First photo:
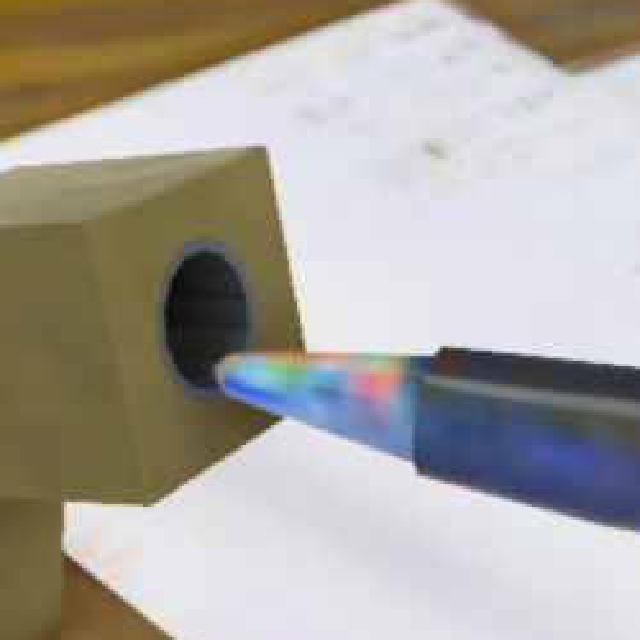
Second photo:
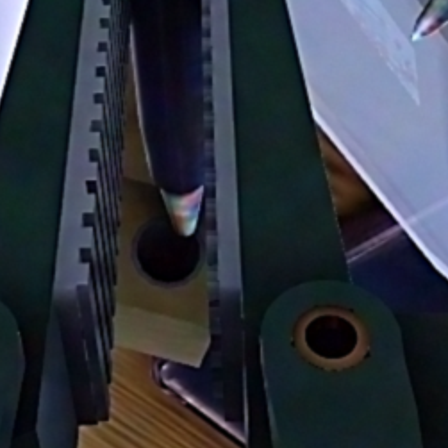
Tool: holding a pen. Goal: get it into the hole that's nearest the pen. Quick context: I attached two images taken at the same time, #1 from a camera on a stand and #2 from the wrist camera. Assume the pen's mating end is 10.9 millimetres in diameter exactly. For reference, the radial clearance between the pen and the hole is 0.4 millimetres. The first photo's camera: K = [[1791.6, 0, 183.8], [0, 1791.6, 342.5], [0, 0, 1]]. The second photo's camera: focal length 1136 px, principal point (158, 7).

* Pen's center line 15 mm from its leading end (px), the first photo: (391, 402)
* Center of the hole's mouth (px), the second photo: (168, 251)
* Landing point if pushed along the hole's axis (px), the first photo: (201, 370)
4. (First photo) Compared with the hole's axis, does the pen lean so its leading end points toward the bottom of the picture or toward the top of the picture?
Up
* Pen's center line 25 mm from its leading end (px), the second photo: (178, 145)
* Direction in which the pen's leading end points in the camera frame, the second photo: [0.06, 0.72, 0.69]
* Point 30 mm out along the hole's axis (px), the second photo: (182, 192)
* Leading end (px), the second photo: (185, 233)
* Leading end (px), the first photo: (215, 370)
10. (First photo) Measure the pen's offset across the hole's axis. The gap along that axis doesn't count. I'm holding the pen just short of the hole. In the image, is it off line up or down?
down
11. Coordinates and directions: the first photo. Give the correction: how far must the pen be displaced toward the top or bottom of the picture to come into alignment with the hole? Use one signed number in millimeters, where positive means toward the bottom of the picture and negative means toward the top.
-4.1 mm
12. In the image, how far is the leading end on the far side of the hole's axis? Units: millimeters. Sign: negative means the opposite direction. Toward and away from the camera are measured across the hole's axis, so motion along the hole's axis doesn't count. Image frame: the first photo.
-0.9
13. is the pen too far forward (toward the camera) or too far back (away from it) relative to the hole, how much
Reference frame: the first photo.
too far forward, 0.9 mm
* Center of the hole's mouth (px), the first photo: (207, 320)
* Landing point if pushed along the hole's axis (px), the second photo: (184, 235)
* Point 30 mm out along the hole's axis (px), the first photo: (541, 314)
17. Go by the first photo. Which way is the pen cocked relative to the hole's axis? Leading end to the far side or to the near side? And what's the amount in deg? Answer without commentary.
Near side, 15.2°
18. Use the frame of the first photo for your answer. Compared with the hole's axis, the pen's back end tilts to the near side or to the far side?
Far side
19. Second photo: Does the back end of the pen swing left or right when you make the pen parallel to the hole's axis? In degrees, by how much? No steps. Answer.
Right, 11.1°
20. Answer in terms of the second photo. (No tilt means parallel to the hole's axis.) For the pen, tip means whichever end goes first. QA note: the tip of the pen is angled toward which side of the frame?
Right
